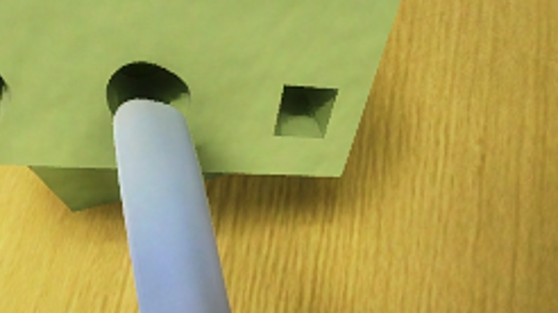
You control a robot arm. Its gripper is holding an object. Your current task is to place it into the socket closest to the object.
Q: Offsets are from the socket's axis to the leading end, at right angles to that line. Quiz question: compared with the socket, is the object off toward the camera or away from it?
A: Toward it

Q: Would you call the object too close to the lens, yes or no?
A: Yes

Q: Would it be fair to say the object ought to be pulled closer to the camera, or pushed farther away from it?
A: pushed

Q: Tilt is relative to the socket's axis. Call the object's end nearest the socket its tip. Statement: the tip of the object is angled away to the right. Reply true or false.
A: false

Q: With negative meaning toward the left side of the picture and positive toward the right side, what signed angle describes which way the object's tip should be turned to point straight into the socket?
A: +4°

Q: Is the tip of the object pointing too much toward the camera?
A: Yes

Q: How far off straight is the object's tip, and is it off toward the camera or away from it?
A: 6°, toward the camera

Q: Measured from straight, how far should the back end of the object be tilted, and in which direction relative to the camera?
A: 6°, toward the camera

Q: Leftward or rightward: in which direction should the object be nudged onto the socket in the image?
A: Rightward
